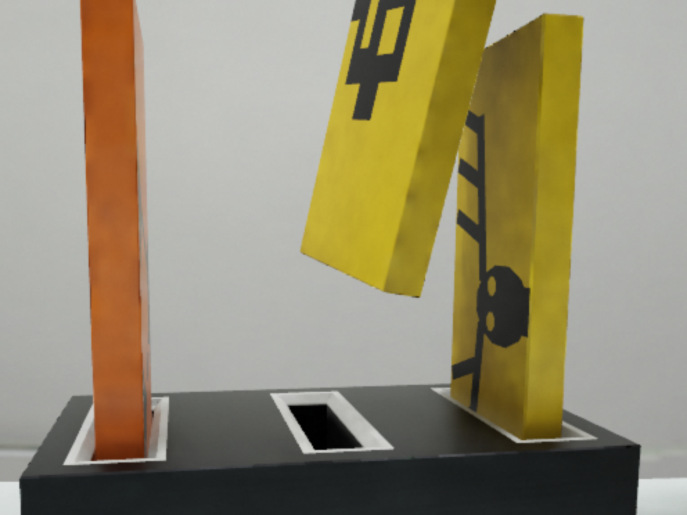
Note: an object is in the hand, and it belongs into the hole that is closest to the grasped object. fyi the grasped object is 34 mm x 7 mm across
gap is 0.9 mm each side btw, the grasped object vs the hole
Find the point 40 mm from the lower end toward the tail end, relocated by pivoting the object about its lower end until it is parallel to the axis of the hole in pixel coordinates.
[357, 28]

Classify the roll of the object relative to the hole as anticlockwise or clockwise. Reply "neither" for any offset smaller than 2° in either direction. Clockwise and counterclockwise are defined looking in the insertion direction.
anticlockwise

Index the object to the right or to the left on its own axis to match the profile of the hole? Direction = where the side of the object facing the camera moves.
left

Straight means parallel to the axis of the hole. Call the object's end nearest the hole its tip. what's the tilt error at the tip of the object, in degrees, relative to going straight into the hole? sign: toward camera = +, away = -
-3°

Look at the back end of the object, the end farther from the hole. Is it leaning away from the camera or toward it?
Toward it

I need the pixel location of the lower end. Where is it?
[353, 273]

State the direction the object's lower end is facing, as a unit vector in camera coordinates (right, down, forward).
[-0.22, 0.96, 0.19]

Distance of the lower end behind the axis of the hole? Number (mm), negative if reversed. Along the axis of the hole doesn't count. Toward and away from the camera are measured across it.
-1

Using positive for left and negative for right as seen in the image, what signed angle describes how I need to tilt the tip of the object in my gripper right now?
-12°

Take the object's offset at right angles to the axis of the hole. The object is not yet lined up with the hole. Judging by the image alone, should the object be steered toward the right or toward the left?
Toward the left

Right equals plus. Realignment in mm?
-5 mm

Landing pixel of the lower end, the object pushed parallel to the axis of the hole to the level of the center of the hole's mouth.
[351, 419]

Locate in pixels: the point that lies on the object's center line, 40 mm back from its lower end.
[411, 31]

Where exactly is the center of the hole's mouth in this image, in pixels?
[323, 417]
